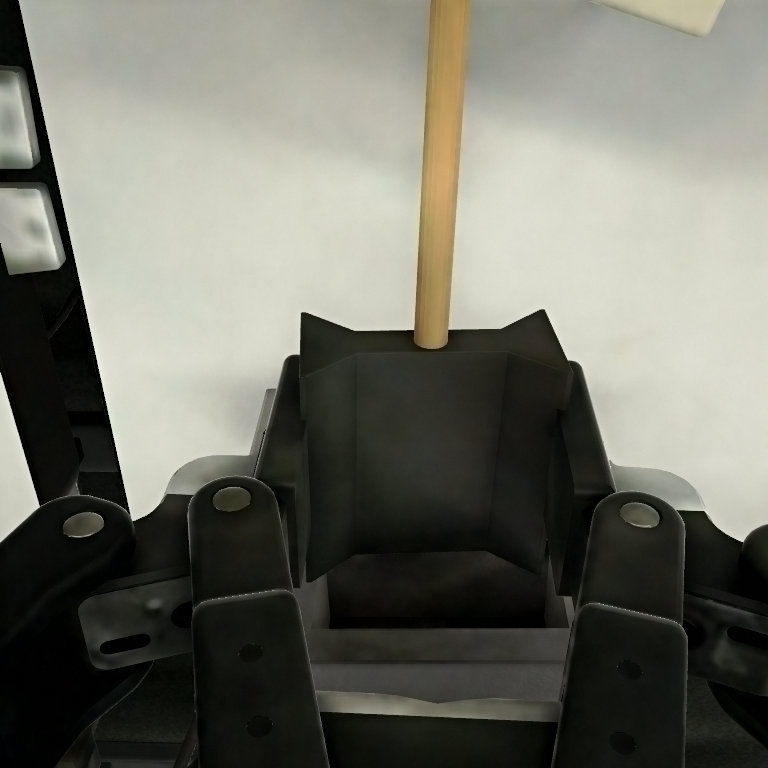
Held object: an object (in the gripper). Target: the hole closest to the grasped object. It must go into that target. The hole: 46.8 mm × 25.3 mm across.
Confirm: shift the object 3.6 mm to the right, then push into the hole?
No. Swing the object's tail end 3° to the left, pivoting on its leading end. Roll it 5° clockwise, as seen from its tail end. Then make that move, and push it straight in.

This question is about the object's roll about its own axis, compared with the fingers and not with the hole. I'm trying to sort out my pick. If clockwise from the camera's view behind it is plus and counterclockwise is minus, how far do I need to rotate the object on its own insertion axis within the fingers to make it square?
6°

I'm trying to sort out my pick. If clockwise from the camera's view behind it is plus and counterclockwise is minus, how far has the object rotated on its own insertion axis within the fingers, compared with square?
-6°

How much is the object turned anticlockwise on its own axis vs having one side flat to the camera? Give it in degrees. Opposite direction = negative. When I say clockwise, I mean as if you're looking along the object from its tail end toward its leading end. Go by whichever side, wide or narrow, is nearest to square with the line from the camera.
8

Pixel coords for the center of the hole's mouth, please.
(437, 578)

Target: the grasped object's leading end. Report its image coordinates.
(418, 541)

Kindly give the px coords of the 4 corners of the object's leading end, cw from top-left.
(306, 508), (518, 502), (540, 577), (306, 584)

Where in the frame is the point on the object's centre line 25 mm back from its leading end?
(425, 433)

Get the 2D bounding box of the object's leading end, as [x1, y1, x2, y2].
[306, 502, 540, 584]

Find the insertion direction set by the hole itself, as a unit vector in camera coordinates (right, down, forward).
[0.03, 0.85, 0.53]

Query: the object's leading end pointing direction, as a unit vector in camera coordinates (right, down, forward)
[-0.02, 0.84, 0.55]

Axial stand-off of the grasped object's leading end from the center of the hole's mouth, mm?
9.5 mm

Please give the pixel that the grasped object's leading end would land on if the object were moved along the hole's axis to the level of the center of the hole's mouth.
(419, 578)

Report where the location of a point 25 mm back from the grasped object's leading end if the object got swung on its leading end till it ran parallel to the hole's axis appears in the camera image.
(417, 431)
